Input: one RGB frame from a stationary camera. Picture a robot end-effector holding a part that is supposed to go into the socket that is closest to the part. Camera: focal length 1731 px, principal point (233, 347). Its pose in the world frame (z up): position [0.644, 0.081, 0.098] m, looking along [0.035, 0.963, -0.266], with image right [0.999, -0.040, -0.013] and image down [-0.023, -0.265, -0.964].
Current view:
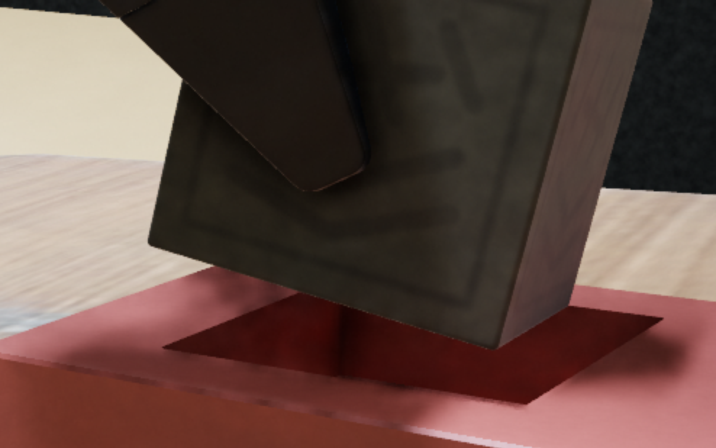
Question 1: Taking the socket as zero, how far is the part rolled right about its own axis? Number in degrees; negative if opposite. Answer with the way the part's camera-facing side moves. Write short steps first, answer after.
Across its bottom, its midline runs from (210, 231) to (535, 328)
Matched to the socket, that would run from (224, 230) to (525, 332)
So it's rolled about 10° right
So: 10
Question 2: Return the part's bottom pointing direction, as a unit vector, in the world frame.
[-0.23, -0.01, -0.97]
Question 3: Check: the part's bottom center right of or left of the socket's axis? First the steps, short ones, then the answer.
Bottom at (367, 278), socket at (418, 332)
Gap along the axis ≈ 8.4 mm
Pushed straight in, it lands at (367, 329)
Its miss has a component of 51.2 px left
Scale that way ≈ 6.29 px/mm
Offset = 51.2 / 6.29 = 8.1 mm
So: Left
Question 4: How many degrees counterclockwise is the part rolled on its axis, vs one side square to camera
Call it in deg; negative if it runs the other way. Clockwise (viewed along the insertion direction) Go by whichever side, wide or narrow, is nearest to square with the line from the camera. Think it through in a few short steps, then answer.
Across its bottom, its midline runs from (210, 231) to (535, 328)
Square to the camera, that would run from (198, 237) to (539, 320)
So it's rolled about 16° clockwise
So: -16
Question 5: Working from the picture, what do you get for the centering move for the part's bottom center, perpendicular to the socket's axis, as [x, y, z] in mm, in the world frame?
[7.9, -2.7, 0.0]
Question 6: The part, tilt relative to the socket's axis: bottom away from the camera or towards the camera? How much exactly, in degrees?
Towards, 3 degrees
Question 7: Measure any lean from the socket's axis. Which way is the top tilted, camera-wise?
Away from the camera.
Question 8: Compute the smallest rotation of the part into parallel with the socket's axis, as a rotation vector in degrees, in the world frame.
[1, -13, 0]
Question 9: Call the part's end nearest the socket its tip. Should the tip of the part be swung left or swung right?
It should be swung right.
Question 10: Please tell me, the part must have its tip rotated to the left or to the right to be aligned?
To the right.
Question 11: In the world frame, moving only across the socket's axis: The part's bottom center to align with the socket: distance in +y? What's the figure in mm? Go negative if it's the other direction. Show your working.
Move right ≈ 8.1 mm, along [0.99, -0.13, 0.00]
Move away from the camera ≈ -1.6 mm, along [0.13, 0.99, 0.00]
y: 8.1 × -0.13 + -1.6 × 0.99 = -2.6 mm
So: -2.6
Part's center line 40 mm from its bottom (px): (429, 29)
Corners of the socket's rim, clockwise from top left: (159, 347), (341, 275), (665, 317), (521, 407)
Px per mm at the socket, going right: 6.3
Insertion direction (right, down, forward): [0.01, 0.96, 0.27]
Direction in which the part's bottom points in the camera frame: [-0.22, 0.95, 0.24]
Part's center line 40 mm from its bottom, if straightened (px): (370, 23)
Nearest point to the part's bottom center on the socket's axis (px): (419, 281)
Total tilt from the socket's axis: 13 degrees
